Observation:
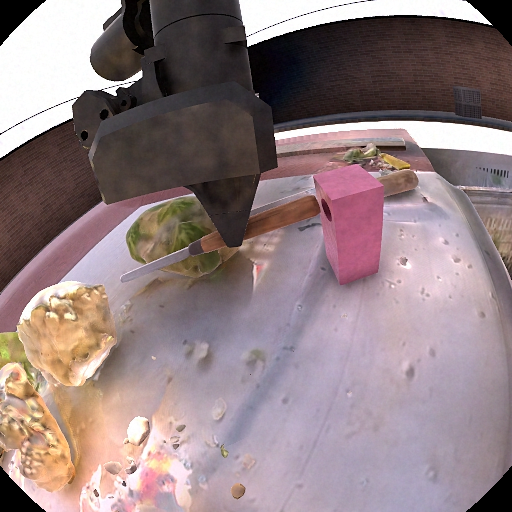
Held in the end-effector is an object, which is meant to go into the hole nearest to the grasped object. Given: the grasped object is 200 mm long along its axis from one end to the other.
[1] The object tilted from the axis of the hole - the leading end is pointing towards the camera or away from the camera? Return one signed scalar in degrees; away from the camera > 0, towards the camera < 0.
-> -2

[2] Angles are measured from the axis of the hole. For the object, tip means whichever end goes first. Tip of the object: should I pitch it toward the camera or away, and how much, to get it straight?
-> Away, 2°

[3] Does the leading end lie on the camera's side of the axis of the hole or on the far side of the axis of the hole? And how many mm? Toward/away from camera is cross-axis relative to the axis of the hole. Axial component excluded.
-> Can't tell exactly from this view: somewhere between 4.0 mm to the far side and 18.0 mm to the far side. A closer look or another angle would help.

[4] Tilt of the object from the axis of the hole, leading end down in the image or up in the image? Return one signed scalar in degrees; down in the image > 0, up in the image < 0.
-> -2
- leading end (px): [318, 203]
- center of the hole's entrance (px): [326, 209]
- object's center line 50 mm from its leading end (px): [256, 225]
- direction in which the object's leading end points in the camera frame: [0.93, -0.32, -0.18]
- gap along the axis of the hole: 2.5 mm
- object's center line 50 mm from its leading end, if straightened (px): [255, 222]
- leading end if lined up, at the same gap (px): [323, 210]
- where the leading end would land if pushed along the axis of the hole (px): [321, 202]
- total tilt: 3°
